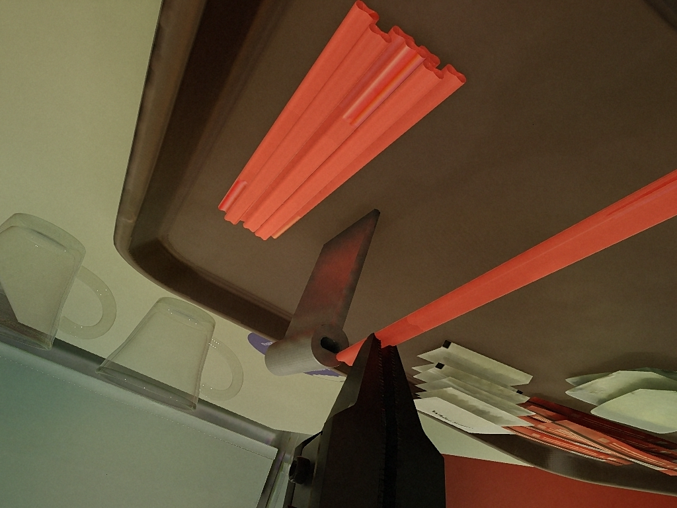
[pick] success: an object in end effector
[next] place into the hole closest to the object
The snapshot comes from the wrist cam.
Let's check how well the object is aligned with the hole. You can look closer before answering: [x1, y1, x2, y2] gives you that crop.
[280, 310, 380, 410]
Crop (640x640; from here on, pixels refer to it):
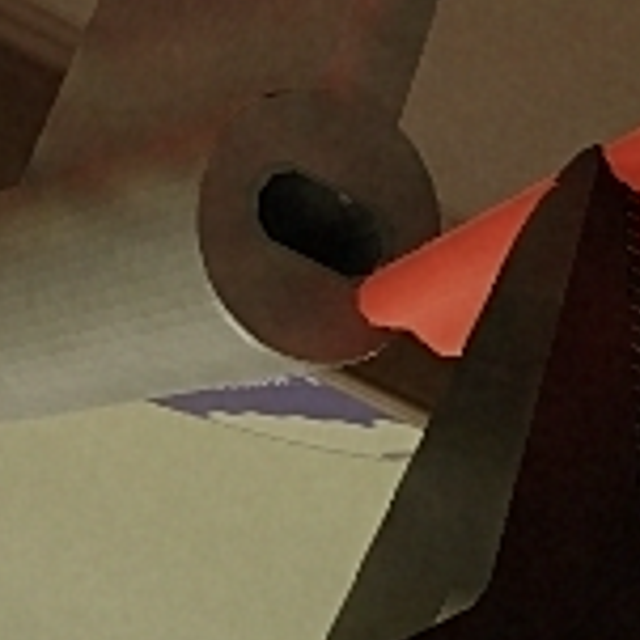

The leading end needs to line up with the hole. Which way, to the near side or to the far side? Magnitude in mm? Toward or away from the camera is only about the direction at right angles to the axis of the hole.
3.1 mm to the near side

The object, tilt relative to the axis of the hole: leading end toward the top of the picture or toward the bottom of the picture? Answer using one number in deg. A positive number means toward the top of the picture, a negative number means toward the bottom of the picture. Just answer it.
-7

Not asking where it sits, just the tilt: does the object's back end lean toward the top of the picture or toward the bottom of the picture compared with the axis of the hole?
up

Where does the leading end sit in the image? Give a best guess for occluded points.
(414,315)

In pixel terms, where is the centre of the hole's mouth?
(321,224)

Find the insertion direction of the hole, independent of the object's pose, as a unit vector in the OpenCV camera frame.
[-0.46, 0.28, 0.84]

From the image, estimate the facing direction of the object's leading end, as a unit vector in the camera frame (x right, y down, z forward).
[-0.42, 0.40, 0.82]

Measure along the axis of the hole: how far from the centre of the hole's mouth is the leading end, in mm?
2.0 mm

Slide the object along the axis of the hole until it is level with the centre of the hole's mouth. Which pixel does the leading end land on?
(396,318)

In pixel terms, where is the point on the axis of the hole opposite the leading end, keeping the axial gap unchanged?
(338,219)

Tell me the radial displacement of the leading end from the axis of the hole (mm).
6.3
